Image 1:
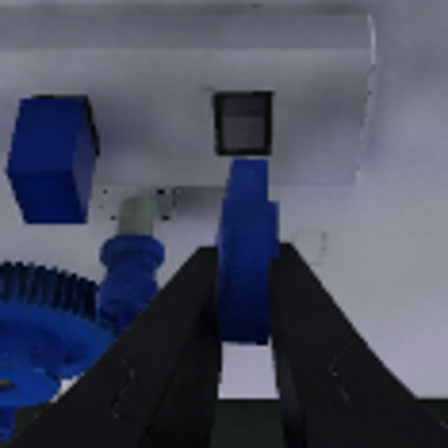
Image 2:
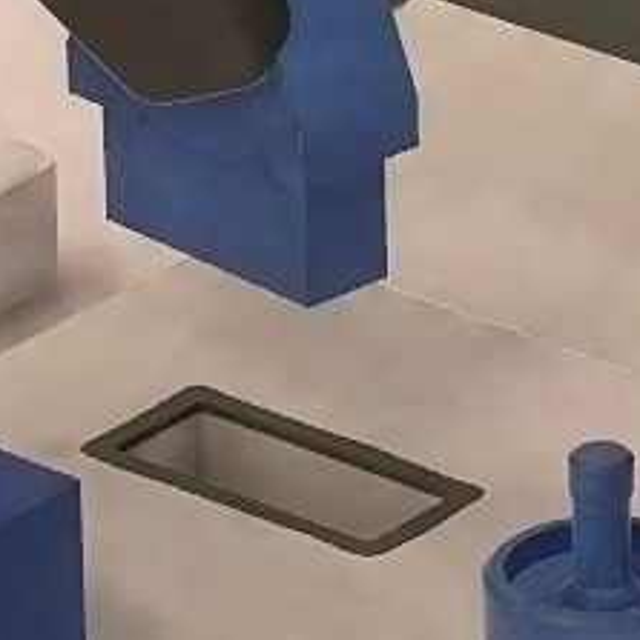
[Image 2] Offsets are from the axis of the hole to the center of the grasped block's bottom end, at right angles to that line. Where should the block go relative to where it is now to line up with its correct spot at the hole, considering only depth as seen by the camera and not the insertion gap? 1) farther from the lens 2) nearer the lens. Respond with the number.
2
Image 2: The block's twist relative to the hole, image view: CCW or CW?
CW
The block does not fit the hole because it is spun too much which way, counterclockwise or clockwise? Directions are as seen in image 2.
clockwise
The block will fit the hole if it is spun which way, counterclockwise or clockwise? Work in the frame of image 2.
counterclockwise
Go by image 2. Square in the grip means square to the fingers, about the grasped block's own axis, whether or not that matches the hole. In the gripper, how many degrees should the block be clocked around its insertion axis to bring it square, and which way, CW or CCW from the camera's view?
11° CCW
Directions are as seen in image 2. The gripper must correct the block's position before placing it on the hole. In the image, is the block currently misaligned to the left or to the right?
To the left
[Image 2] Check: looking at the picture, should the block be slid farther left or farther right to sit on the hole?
Farther right
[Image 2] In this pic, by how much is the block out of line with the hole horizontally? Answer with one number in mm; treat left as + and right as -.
+2.1 mm
